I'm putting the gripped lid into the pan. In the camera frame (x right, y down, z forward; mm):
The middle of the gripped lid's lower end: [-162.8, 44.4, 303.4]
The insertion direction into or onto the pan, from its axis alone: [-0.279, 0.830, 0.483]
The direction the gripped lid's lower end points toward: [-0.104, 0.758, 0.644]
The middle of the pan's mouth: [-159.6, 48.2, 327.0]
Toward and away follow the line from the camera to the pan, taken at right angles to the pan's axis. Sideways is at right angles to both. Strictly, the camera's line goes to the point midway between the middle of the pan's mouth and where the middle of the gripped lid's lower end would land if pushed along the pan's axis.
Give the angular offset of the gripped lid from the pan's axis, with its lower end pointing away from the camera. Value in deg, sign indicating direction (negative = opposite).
+5.9
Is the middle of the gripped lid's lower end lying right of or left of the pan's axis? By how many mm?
left, 13.6 mm
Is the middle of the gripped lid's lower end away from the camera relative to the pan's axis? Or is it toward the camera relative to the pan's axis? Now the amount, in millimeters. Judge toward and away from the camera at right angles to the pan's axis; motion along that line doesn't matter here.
toward, 14.4 mm
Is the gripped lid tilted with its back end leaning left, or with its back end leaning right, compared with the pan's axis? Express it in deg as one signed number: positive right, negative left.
-13.0
